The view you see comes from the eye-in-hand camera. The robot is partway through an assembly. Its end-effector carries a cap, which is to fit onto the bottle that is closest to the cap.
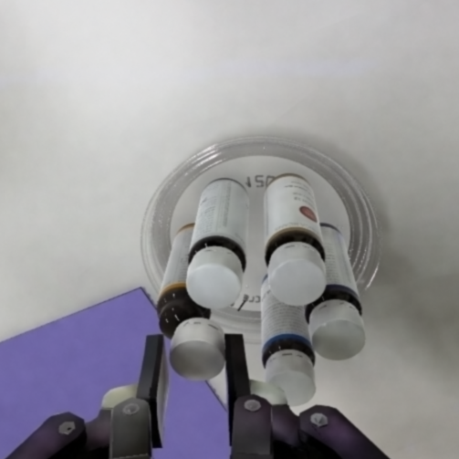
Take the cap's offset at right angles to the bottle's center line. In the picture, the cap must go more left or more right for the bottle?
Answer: More left
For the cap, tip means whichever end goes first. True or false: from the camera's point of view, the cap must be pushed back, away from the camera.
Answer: True
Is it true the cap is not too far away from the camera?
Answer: Yes
